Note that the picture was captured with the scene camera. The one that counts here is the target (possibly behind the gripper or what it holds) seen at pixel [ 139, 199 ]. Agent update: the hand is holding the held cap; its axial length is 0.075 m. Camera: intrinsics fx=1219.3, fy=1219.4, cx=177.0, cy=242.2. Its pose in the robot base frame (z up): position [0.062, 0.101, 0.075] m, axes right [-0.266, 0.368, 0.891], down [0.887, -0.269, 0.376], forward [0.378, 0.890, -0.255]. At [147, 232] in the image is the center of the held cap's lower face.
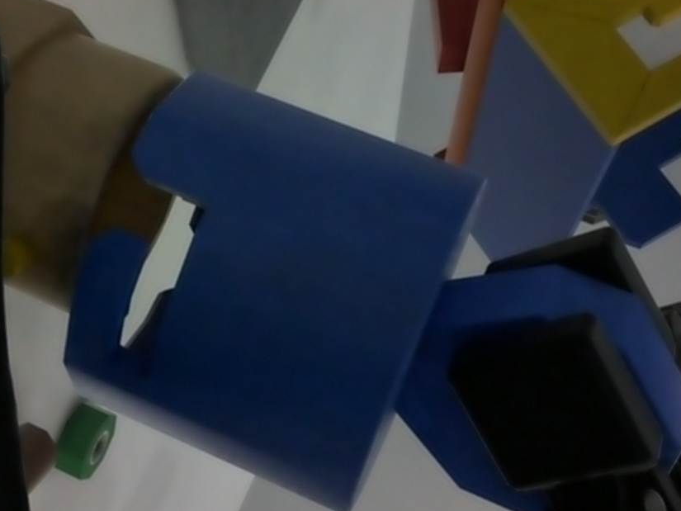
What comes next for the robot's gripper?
Move the held cap 4 mm up in the image and 5 mm away from the camera. Then push it straight on.

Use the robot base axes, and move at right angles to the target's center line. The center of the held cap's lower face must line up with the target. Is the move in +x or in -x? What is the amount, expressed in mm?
-x, 2 mm

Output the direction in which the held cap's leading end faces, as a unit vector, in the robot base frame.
[0.00, -0.02, -1.00]

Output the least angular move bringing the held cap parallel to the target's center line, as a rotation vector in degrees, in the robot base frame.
[1, 0, 0]

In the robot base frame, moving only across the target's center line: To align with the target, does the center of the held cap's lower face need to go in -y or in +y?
+y
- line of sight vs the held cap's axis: 75°
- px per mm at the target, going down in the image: 6.8
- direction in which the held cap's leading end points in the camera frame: [-0.90, -0.37, 0.24]
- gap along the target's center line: 5 mm
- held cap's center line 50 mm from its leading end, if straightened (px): [482, 374]
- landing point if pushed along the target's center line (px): [119, 220]
